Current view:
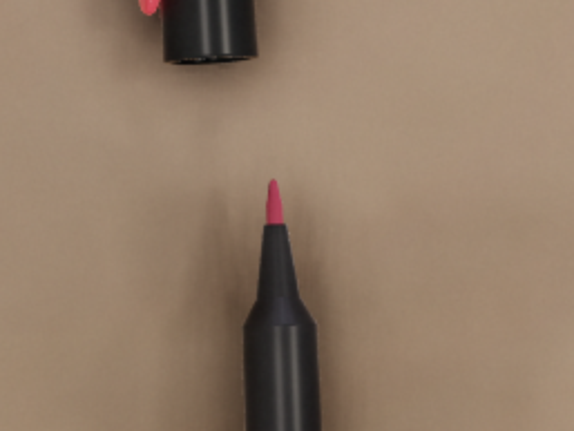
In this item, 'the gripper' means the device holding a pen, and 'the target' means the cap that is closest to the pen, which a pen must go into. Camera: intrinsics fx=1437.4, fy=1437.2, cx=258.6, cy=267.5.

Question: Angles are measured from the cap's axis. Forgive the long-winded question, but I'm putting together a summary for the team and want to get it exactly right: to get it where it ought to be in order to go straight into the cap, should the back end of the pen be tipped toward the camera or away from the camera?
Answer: Away
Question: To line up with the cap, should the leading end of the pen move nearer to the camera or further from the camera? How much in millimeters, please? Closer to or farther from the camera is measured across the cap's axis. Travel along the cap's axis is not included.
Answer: Unclear from this view: probably between 4.0 mm nearer and 10.0 mm further. A closer look or another angle would help.
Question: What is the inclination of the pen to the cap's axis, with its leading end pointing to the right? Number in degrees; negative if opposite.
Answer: 1
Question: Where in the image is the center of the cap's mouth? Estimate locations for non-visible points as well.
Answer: [211, 60]
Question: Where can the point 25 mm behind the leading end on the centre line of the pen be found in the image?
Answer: [282, 404]
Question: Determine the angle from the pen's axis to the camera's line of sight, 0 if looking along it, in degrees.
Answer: 85°
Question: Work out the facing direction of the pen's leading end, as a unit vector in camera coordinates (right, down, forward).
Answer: [-0.04, -1.00, 0.03]
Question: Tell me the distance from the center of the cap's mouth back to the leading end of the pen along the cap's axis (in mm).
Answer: 13.6 mm
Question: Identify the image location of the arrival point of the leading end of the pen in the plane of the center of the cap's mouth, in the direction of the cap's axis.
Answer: [265, 55]
